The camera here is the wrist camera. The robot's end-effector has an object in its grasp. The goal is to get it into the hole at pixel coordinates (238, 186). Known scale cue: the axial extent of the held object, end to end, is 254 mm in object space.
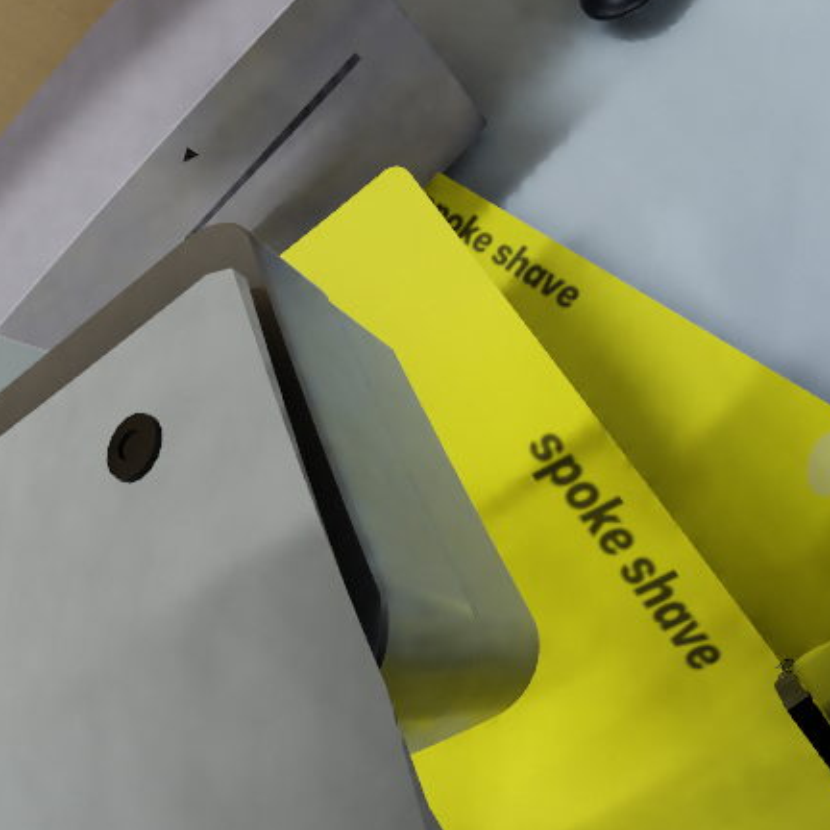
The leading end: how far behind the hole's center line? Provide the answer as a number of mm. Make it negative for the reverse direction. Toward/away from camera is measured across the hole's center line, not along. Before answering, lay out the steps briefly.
Leading end at (253,277), hole at (238,186)
Gap along the axis ≈ 19.7 mm
Pushed straight in, it lands at (210,216)
Its miss has a component of 7.9 px away from the viewer
Scale that way ≈ 3.07 px/mm
Offset = 7.9 / 3.07 = 2.6 mm
Final answer: 2.6
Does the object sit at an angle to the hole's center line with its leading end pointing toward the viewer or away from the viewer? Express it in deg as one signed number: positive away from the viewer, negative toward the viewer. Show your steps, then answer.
If it were straight, the object would be seen about 55° from end-on
It's seen about 67° from end-on
Its rear end leans 67 - 55 = 12° away from the viewer, so its leading end points toward the viewer
Final answer: -12
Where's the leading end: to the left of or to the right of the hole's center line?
Left
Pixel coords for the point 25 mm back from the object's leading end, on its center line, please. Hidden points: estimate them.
(316,381)
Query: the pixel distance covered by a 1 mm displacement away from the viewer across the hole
3.1
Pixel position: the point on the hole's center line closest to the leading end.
(283,245)
